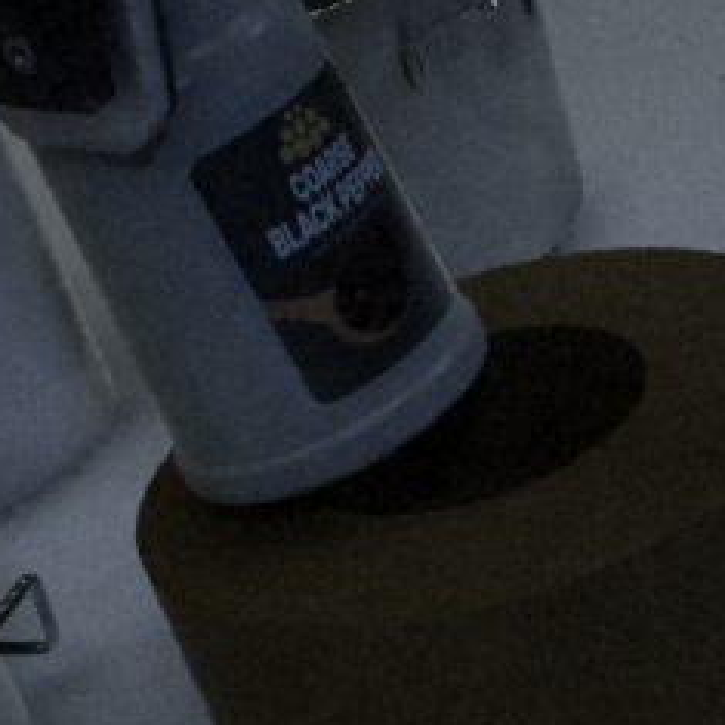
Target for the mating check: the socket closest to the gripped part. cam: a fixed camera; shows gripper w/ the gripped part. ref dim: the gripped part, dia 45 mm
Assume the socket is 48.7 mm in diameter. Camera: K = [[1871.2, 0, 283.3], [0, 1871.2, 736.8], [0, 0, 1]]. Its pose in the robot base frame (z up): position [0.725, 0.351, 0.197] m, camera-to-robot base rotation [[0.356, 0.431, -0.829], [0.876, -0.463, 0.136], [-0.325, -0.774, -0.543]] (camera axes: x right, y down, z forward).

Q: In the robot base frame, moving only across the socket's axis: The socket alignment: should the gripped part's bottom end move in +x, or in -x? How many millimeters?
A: +x, 8.4 mm

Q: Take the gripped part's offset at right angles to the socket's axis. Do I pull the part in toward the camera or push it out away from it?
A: Pull it in toward the camera, 3.6 mm.

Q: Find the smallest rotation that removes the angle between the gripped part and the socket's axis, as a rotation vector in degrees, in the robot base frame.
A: [-6, 4, 0]

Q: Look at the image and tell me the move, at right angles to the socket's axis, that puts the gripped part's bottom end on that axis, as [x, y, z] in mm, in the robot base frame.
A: [8.4, 14.8, 0.0]

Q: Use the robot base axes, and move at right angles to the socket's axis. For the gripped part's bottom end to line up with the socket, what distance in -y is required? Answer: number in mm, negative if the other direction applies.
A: -14.8

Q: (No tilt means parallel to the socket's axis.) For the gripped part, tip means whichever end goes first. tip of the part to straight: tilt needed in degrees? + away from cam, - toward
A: +2.3°

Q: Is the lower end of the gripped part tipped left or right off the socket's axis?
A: Right
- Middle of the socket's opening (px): [468, 415]
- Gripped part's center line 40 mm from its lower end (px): [202, 144]
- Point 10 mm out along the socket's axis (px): [447, 349]
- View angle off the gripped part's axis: 68.4 degrees
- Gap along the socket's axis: 5.2 mm
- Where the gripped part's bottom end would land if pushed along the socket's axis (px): [348, 444]
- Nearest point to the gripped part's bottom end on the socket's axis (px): [457, 381]
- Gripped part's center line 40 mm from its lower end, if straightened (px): [237, 133]
